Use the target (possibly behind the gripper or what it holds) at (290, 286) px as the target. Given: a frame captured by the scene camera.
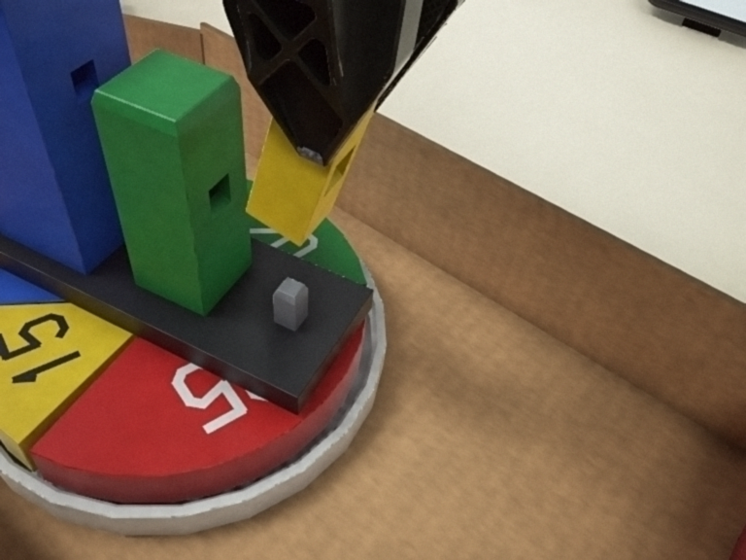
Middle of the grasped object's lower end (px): (289,211)
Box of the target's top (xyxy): [274, 274, 307, 298]
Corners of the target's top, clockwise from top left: (286,274), (307,283), (294,298), (274,289)
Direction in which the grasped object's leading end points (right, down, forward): [-0.32, 0.56, 0.77]
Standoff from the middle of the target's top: 25 mm
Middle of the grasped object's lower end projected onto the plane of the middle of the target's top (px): (289,289)
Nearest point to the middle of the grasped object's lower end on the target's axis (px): (290,208)
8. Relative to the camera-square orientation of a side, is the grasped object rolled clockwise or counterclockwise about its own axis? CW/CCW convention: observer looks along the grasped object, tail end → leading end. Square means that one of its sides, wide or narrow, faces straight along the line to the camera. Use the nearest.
Clockwise
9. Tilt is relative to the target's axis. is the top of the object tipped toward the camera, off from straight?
yes
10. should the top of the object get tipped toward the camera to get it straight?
no
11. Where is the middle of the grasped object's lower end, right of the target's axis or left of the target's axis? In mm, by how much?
0 mm
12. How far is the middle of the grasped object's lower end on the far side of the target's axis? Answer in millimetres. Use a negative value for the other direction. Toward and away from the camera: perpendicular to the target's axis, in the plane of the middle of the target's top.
-1
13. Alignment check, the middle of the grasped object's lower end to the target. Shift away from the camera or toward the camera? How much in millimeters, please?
Away, 1 mm
